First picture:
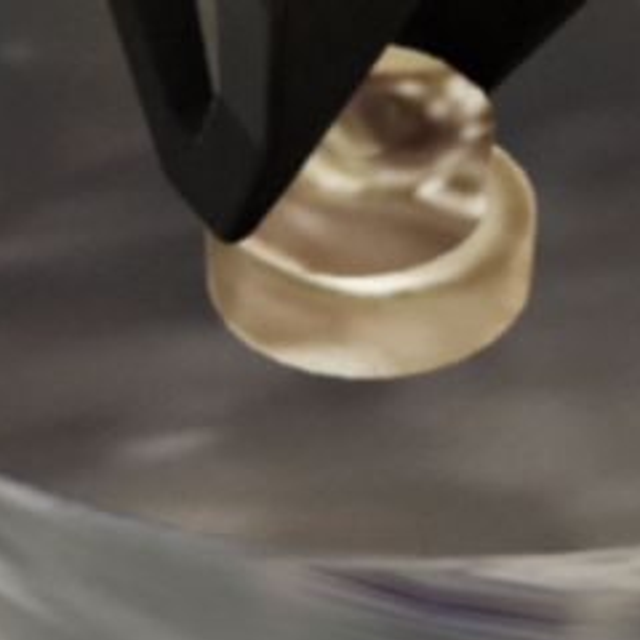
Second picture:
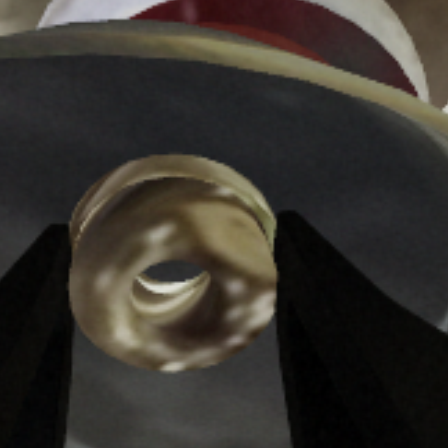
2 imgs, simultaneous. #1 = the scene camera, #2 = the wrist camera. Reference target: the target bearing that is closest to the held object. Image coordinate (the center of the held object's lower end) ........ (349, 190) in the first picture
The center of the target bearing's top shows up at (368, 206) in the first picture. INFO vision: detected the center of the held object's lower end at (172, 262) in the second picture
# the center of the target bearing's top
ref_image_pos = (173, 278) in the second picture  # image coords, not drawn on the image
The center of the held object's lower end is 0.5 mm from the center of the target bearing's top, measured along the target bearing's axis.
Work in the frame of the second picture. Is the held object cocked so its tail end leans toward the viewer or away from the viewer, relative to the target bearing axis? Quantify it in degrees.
1° away
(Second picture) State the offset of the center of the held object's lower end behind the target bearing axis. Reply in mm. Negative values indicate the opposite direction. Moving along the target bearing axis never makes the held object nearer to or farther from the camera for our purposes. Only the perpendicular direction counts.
-3.7
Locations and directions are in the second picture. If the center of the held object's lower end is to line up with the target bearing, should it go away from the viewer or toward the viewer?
away
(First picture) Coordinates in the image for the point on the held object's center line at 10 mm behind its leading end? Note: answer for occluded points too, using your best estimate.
(350, 122)
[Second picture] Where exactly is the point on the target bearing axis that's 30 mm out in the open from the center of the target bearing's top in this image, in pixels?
(176, 392)
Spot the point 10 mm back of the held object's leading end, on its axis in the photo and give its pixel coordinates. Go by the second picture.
(173, 295)
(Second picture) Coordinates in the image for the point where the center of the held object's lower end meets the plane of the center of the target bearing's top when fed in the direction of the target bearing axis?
(172, 261)
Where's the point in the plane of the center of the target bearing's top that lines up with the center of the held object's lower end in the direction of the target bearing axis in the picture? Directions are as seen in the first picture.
(349, 193)
